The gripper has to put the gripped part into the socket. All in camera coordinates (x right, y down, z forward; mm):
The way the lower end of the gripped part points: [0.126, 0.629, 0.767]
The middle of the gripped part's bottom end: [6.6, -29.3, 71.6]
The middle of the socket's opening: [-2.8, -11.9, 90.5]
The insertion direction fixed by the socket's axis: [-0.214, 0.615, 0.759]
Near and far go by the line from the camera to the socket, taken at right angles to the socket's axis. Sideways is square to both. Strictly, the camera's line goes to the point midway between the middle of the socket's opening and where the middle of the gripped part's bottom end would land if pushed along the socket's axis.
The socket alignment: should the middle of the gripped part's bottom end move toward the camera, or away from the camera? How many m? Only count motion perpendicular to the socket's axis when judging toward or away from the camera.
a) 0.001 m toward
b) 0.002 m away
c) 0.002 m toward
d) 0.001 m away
c
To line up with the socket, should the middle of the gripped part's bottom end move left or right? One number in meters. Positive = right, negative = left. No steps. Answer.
-0.003
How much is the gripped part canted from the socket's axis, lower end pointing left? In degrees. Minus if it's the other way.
-19
